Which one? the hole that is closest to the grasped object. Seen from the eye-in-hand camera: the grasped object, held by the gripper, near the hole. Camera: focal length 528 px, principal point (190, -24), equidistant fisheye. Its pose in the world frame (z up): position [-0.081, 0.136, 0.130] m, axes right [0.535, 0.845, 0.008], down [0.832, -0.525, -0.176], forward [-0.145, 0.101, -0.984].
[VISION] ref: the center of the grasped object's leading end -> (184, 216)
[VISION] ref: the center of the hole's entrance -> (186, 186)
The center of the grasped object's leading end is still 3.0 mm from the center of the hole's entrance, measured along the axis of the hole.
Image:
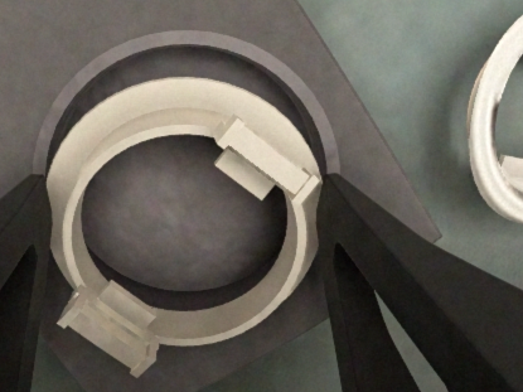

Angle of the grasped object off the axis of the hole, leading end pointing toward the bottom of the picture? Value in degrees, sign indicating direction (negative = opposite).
-1
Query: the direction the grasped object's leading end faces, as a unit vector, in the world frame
[-0.02, 0.01, -1.00]
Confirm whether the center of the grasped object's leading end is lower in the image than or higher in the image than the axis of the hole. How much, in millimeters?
lower, 6 mm
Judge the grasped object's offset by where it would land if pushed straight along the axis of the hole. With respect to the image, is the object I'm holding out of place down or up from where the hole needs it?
down
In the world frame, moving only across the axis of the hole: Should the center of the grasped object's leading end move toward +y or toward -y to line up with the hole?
+y
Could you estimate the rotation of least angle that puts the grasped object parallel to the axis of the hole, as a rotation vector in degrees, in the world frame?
[0, -1, 0]
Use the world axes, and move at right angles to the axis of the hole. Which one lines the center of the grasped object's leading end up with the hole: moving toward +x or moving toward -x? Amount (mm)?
-x, 5 mm
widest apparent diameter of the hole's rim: 282 px
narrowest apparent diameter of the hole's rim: 268 px
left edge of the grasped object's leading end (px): (44, 210)
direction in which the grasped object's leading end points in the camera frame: [-0.01, 0.15, 0.99]
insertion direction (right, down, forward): [-0.01, 0.18, 0.98]
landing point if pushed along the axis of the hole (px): (184, 212)
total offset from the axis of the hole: 6 mm
